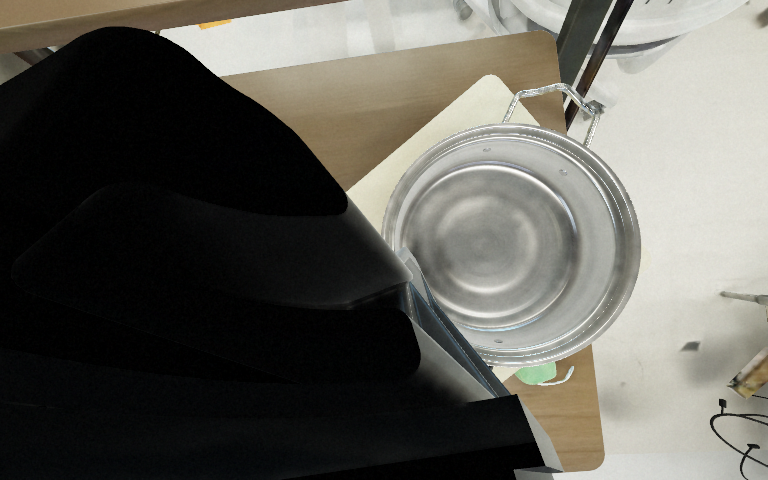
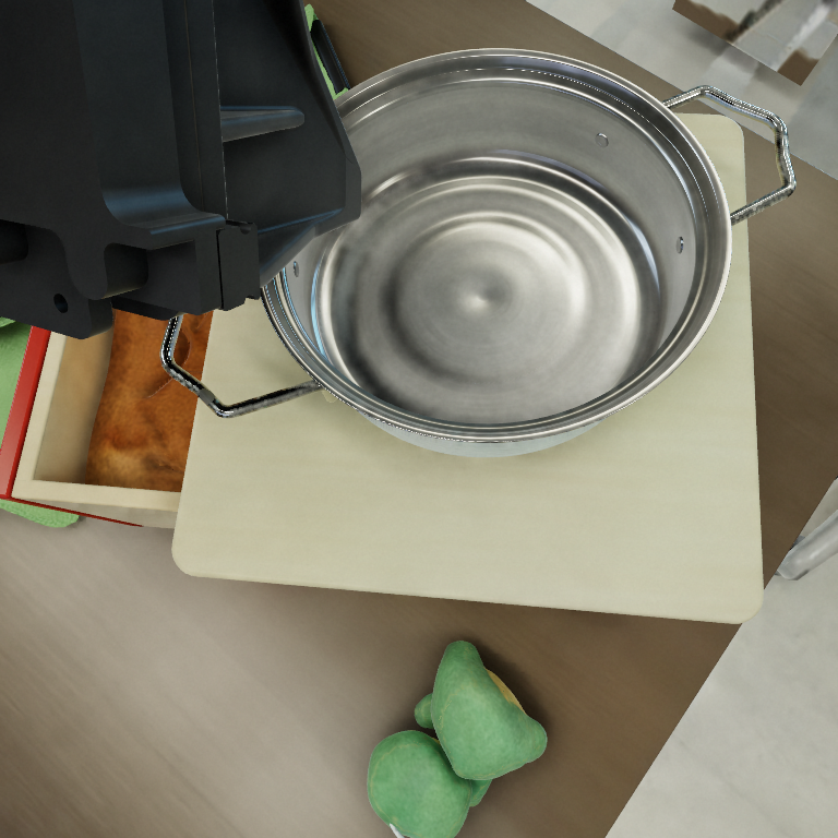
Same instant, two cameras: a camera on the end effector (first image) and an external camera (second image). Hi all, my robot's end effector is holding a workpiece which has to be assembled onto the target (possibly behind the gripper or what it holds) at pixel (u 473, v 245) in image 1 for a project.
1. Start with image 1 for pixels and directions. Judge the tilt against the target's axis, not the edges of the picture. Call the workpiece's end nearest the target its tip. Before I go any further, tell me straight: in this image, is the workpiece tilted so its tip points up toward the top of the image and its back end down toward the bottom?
No
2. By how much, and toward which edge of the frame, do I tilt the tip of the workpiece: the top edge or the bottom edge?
3° toward the top edge
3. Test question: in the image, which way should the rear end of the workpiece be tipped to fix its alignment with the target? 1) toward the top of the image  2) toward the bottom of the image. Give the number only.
2
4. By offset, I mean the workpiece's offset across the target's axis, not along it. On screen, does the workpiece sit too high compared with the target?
Yes
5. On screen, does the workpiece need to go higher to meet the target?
No
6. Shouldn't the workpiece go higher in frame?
No
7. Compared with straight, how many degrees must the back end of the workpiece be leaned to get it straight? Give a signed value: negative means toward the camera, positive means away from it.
+7°
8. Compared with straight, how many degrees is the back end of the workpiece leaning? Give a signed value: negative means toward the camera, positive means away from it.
-7°
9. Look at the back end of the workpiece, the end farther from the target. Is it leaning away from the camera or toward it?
Toward it
